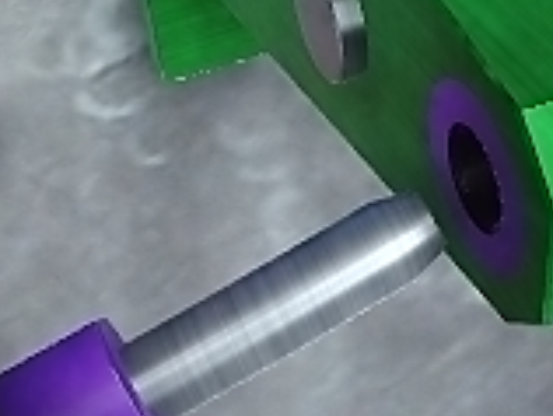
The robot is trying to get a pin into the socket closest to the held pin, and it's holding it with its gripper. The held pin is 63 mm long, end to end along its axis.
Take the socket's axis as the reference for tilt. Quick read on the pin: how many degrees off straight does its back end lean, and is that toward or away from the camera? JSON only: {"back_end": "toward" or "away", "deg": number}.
{"back_end": "away", "deg": 8}
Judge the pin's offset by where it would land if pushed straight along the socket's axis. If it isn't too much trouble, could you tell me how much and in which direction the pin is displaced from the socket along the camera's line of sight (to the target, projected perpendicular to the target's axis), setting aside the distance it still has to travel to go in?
2.7 mm away from the camera
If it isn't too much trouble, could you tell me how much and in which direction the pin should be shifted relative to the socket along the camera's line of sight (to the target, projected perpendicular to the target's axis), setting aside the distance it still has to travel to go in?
2.7 mm toward the camera
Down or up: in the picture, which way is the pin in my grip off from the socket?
down
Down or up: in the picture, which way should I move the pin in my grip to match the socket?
up
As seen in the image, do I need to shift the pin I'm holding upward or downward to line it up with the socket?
upward
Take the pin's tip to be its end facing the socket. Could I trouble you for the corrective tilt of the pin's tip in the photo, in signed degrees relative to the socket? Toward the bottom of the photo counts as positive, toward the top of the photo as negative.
+12°
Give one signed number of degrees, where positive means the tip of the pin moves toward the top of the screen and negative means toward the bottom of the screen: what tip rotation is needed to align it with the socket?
-12
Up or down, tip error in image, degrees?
Up 12°
